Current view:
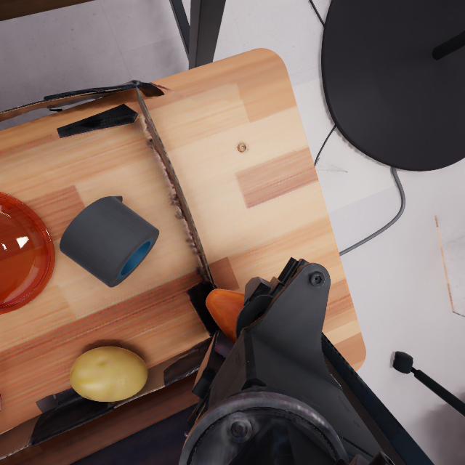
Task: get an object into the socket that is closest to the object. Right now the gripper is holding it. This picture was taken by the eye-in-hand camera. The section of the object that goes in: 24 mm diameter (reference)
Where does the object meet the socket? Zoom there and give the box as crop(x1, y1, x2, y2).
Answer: crop(70, 150, 280, 360)
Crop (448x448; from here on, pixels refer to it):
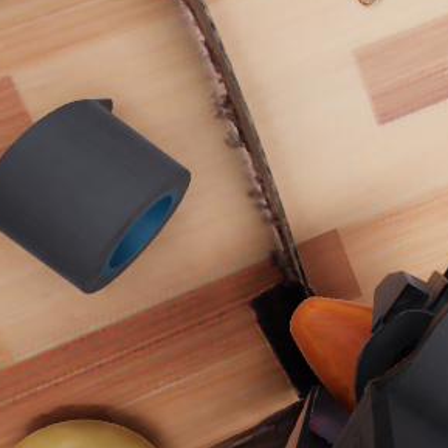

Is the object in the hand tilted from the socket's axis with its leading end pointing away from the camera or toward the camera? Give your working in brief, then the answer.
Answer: Leading end at [295, 309]
20 mm back along its center line: [351, 347]
If it were straight, that would be at [349, 349]
The difference has a component of 0.7 px toward the camera
At about 0.7 px/mm, that's 0.7 / 0.7 = 1.0 mm
Its tail end leans asin(1.0 / 20) = 3° that way, so its leading end points away from the camera
Final answer: Away

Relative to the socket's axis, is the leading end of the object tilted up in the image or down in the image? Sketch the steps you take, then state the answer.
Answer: Leading end at [295, 309]
20 mm back along its center line: [351, 347]
If it were straight, that would be at [349, 349]
The difference has a component of 3.1 px up in the image
At about 3.48 px/mm, that's 3.1 / 3.48 = 0.9 mm
Its tail end leans asin(0.9 / 20) = 3° that way, so its leading end points down in the image
Final answer: Down

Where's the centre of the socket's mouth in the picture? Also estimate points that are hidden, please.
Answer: [142, 231]

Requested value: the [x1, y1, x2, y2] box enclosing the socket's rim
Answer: [109, 195, 172, 268]

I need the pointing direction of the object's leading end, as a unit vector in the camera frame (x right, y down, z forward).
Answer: [-0.83, -0.55, 0.02]

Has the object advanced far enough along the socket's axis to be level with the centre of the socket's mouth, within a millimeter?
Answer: No

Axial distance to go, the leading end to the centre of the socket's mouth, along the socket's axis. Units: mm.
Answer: 49.9 mm

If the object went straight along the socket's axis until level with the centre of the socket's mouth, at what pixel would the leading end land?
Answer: [159, 209]
